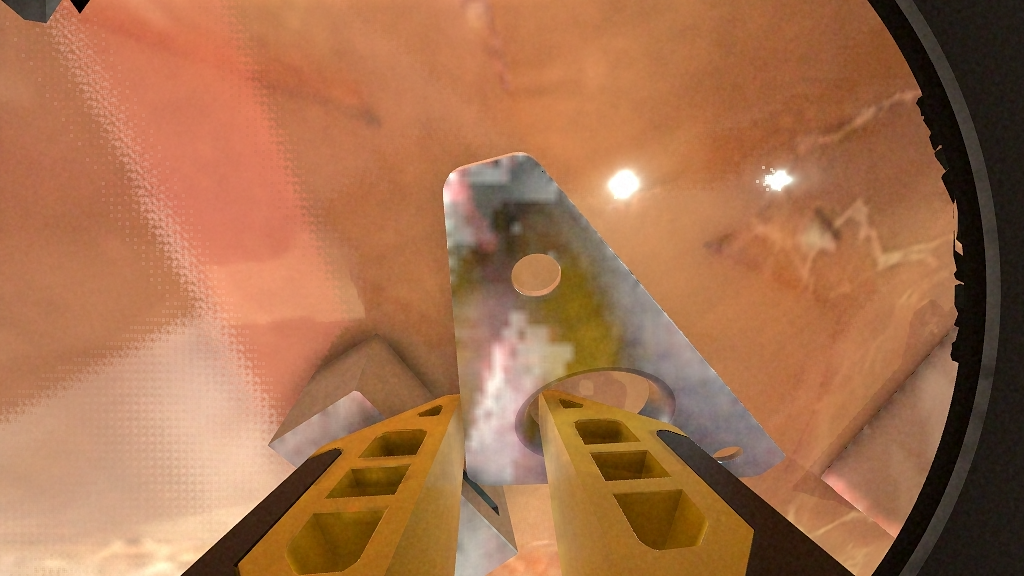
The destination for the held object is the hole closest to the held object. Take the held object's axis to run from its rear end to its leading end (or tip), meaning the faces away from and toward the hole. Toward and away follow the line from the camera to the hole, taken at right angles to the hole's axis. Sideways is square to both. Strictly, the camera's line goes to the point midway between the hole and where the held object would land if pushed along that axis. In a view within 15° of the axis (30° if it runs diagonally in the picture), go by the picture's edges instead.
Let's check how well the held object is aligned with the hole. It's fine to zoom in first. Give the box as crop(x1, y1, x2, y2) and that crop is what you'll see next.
crop(370, 106, 840, 576)
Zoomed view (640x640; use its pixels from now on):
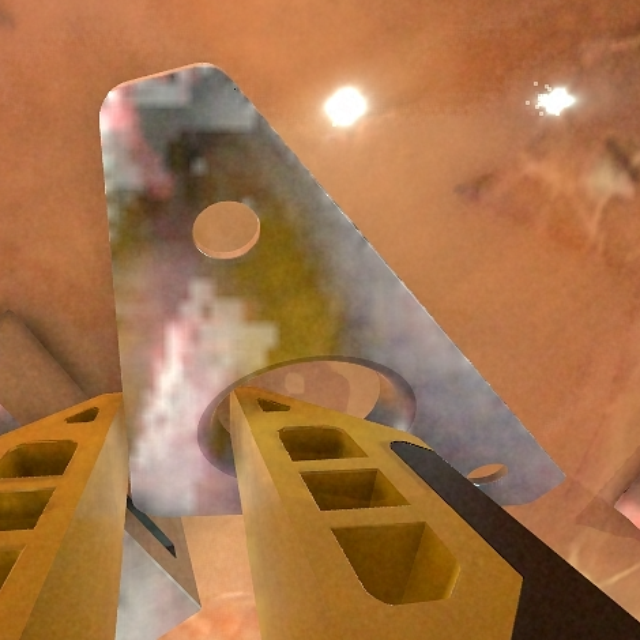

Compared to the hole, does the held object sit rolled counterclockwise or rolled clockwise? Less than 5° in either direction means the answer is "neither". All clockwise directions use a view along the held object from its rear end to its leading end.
counterclockwise

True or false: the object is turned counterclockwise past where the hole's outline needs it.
True

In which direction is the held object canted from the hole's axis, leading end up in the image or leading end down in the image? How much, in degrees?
up, 4°

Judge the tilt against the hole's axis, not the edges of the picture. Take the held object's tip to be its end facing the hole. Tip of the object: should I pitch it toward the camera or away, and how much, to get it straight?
Toward, 24°

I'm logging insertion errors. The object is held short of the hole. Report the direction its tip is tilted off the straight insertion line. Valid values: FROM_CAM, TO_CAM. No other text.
FROM_CAM

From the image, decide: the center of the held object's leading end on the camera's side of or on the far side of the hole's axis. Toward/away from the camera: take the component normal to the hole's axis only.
camera's side

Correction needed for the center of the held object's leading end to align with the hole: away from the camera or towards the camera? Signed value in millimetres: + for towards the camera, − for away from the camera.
-5

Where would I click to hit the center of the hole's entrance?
x=140, y=514

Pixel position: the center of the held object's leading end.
x=143, y=509

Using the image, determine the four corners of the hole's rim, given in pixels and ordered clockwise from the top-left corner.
x=100, y=465, x=173, y=544, x=176, y=560, x=101, y=480

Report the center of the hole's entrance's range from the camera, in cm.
13.0 cm

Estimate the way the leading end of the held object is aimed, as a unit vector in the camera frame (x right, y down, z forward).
[-0.73, 0.58, 0.36]

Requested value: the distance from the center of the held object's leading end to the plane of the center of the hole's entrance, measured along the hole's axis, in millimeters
3 mm

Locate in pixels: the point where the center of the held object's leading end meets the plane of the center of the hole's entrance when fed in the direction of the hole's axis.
x=132, y=516
